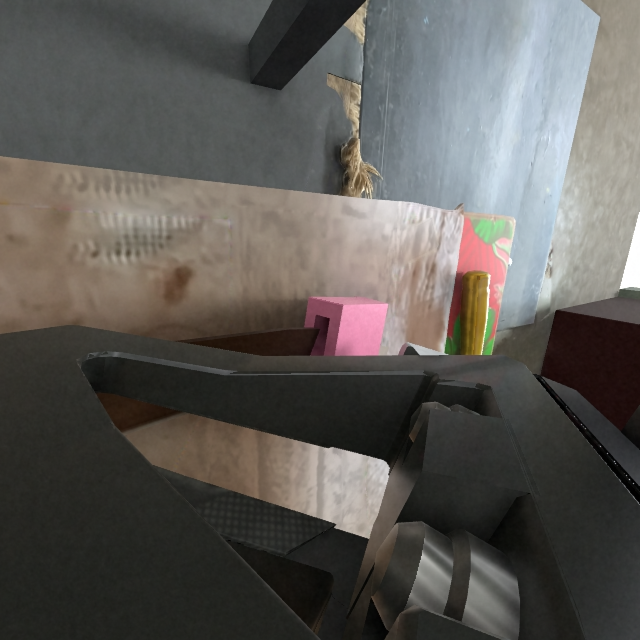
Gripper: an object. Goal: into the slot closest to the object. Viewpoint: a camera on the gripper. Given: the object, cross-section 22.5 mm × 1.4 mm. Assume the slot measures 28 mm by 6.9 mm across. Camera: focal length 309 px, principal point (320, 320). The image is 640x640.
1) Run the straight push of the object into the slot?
No. Turn the object 13 degrees counterclockwise, as seen from its rear end. Then slide it straight in.
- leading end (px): (310, 349)
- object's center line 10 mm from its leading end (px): (295, 353)
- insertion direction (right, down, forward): [0.57, -0.05, 0.82]
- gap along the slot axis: 2.1 mm
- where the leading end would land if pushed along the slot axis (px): (313, 349)
